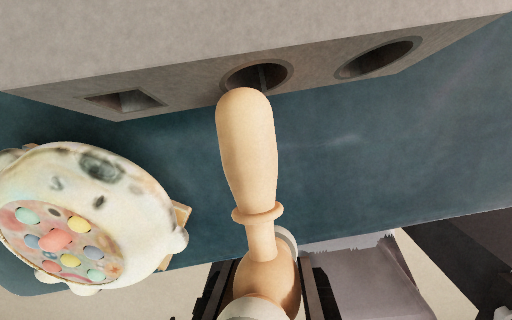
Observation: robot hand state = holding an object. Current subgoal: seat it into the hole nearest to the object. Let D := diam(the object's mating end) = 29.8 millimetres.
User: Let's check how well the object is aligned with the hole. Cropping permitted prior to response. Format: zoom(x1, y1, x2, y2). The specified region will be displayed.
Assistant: zoom(70, 10, 380, 320)
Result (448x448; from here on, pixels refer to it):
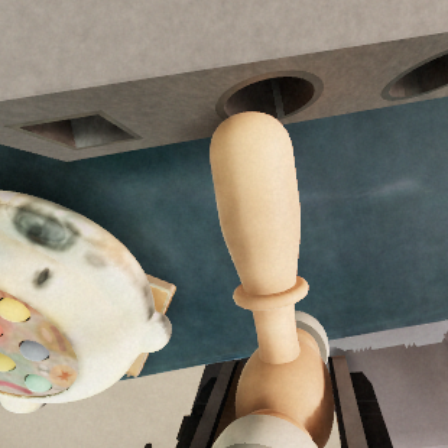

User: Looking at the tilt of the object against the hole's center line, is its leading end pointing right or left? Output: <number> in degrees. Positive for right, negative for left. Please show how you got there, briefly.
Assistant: Leading end at (246, 116)
50 mm back along its center line: (265, 252)
If it were straight, that would be at (272, 251)
The difference has a component of 7.1 px left
At about 2.7 px/mm, that's 7.1 / 2.7 = 2.6 mm
Its rear end leans asin(2.6 / 50) = 3° that way, so its leading end points right
=> 3

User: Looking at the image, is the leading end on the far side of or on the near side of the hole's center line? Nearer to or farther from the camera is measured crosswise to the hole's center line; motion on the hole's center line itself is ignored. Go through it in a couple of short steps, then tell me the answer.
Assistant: Leading end at (246, 116), hole at (269, 103)
Gap along the axis ≈ 0.8 mm
Pushed straight in, it lands at (245, 114)
Its miss has a component of 6.3 px to the far side
Scale that way ≈ 1.2 px/mm
Offset = 6.3 / 1.2 = 5.2 mm
=> Far side
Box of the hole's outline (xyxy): [224, 76, 314, 121]
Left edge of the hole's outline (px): (225, 112)
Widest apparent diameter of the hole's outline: 92 px
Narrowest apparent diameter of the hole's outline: 40 px
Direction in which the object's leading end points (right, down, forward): [-0.14, -0.99, -0.04]
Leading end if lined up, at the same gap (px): (269, 105)
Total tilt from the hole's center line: 3°
